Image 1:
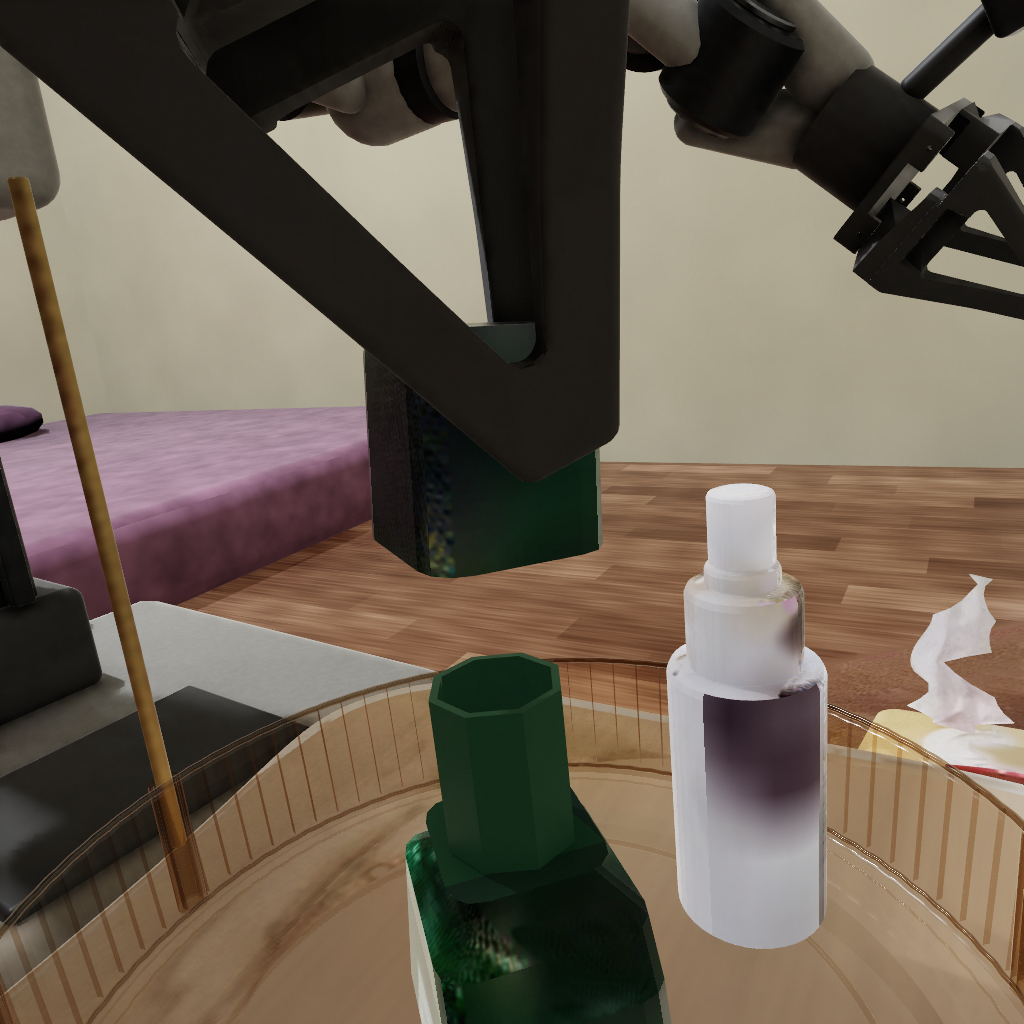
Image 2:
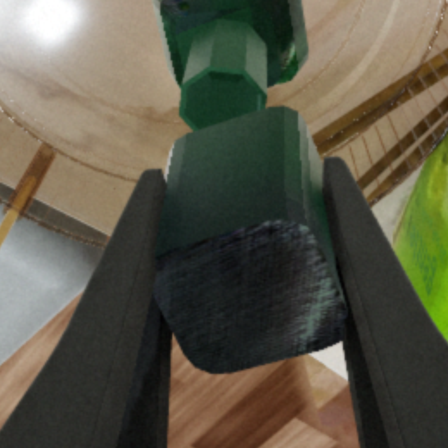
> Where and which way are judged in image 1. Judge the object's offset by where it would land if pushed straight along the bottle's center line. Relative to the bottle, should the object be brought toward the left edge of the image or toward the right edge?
It should be brought toward the left edge.
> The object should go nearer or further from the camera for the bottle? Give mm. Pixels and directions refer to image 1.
Further, 8 mm.
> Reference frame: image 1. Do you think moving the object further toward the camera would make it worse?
Yes
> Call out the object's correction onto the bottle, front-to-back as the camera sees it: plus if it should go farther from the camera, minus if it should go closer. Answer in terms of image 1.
+8 mm
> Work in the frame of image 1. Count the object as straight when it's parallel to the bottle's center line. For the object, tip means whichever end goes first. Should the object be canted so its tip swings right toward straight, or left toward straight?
Right
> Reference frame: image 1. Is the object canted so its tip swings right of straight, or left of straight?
Left
